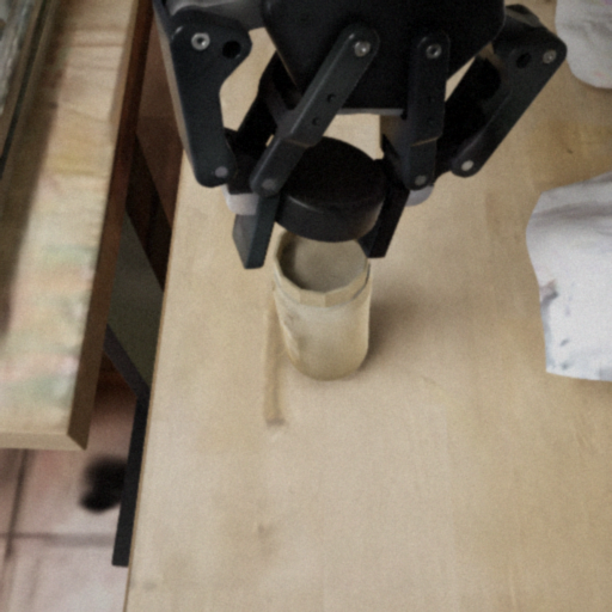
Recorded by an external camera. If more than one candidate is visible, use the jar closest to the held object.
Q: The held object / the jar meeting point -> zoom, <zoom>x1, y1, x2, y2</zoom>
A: <zoom>160, 100, 420, 360</zoom>
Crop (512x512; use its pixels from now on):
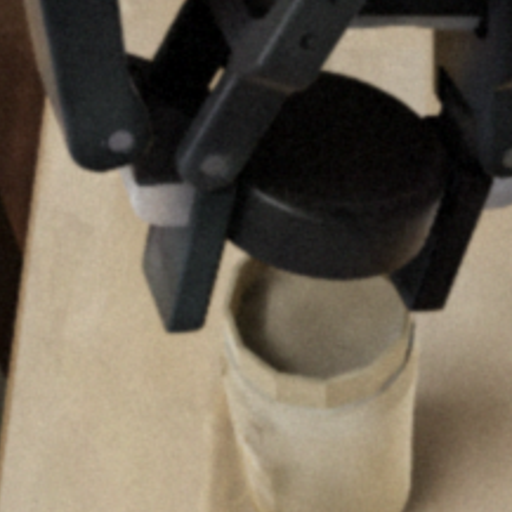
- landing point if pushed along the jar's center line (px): x=315, y=300
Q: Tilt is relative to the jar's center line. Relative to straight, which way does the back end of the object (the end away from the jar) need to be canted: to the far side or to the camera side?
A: Camera side
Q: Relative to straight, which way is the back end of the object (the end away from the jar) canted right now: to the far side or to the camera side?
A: Far side
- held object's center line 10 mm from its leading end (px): x=323, y=160
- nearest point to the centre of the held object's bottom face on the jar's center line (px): x=314, y=201
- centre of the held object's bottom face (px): x=311, y=200
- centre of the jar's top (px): x=318, y=301
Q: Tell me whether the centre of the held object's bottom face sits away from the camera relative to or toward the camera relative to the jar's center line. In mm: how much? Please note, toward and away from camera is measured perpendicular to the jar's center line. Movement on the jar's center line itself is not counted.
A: away, 0.4 mm
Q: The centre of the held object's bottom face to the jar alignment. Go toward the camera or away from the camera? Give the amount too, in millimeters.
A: toward, 0.4 mm
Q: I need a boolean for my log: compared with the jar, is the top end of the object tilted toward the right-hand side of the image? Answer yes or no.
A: yes
